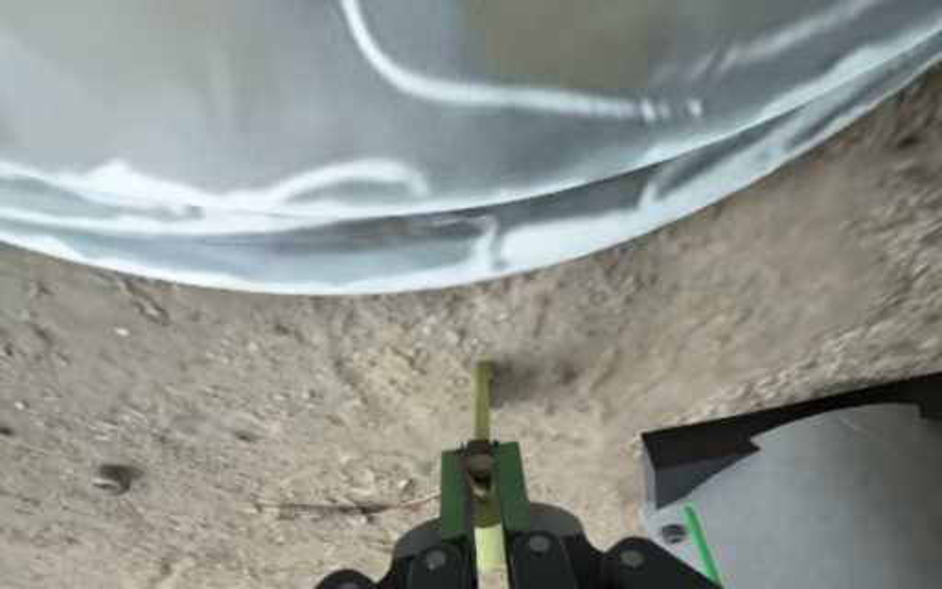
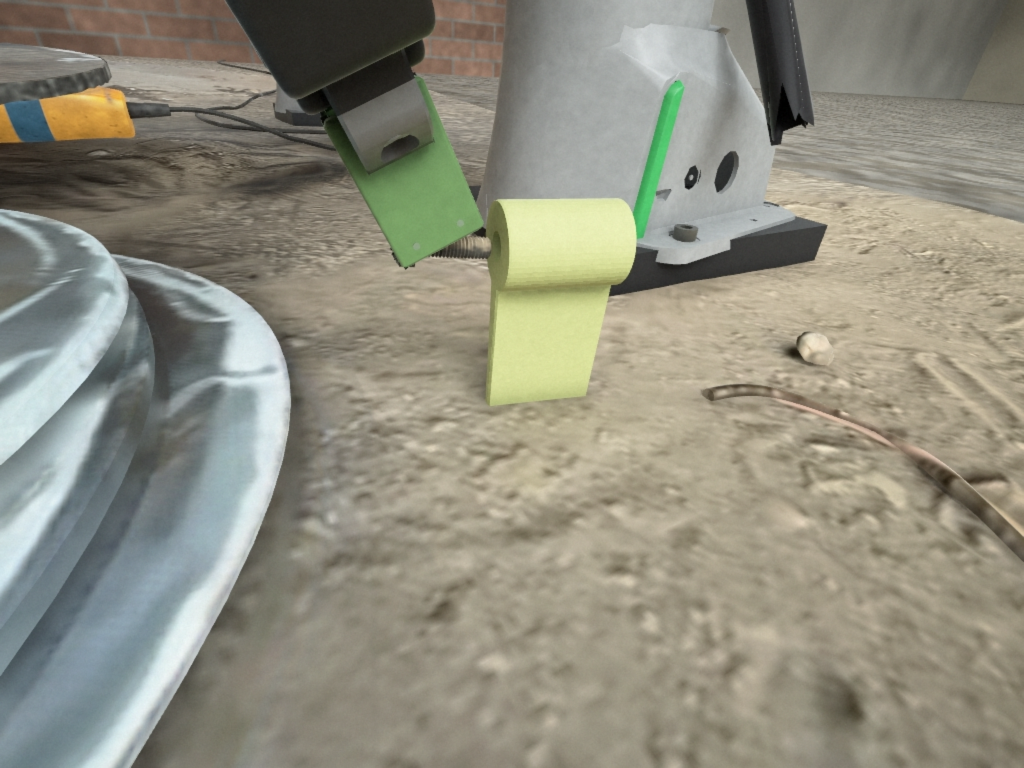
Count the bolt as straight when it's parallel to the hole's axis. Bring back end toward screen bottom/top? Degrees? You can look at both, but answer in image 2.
Toward screen bottom, 4°

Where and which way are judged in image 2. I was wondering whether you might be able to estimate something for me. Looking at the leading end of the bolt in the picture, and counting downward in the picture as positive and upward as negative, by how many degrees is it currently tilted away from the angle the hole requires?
+4°

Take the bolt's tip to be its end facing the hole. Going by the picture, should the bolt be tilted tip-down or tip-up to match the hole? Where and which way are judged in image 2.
tip-up
